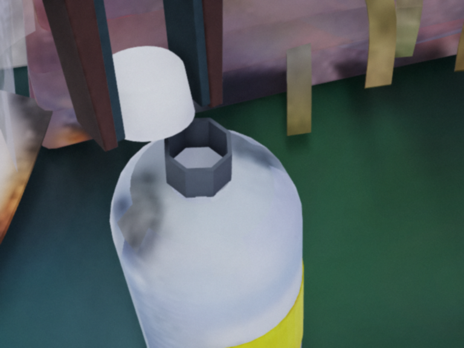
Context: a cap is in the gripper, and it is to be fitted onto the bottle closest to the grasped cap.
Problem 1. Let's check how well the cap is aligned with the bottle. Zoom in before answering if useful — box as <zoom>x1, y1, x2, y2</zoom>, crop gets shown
<zoom>20, 0, 280, 260</zoom>
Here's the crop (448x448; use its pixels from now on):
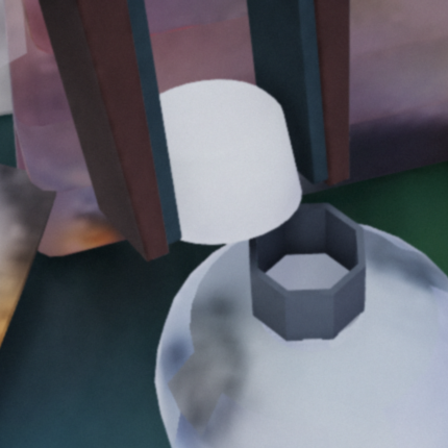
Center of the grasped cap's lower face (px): [227, 201]
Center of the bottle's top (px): [307, 248]
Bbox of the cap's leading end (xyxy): [152, 161, 301, 244]
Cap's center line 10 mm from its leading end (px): [219, 155]
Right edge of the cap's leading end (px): [301, 192]
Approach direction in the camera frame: [-0.02, 0.58, 0.82]
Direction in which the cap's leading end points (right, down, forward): [0.09, 0.80, 0.60]
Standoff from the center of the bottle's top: 0.0083 m
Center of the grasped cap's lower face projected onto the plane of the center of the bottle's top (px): [229, 228]
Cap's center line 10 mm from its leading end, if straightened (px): [224, 166]
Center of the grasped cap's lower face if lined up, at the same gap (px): [306, 220]
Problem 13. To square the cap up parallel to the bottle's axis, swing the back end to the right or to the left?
Right
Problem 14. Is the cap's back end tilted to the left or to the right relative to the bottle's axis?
Left
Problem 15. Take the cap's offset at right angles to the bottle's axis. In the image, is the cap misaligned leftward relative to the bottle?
Yes
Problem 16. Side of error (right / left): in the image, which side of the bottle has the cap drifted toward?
Left
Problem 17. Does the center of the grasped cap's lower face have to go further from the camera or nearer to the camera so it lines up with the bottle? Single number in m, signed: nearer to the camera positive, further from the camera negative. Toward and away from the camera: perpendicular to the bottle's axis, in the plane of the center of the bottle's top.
0.0056
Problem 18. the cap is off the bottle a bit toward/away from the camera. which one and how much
away, 5.6 mm
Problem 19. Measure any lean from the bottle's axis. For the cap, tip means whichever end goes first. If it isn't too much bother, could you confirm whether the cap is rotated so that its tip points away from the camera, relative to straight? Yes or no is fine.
No
